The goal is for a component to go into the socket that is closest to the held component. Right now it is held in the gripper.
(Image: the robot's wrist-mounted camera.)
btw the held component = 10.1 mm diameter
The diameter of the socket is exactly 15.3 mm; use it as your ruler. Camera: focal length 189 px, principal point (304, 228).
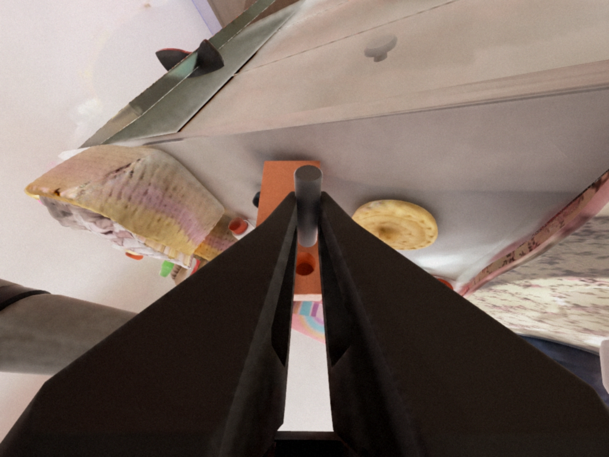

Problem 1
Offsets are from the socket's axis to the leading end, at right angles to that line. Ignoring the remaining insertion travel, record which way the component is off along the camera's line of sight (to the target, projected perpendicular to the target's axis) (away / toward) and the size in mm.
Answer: Away, 6 mm
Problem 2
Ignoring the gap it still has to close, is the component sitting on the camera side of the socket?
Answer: No
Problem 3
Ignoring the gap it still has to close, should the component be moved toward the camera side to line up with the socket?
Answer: Yes
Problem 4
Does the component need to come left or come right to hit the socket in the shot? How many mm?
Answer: Left, 2 mm
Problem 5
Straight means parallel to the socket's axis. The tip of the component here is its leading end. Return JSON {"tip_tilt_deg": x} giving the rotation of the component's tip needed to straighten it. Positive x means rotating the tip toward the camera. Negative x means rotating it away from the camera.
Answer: {"tip_tilt_deg": -10}
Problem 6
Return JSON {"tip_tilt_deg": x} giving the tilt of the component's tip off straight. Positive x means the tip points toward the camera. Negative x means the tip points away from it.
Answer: {"tip_tilt_deg": 10}
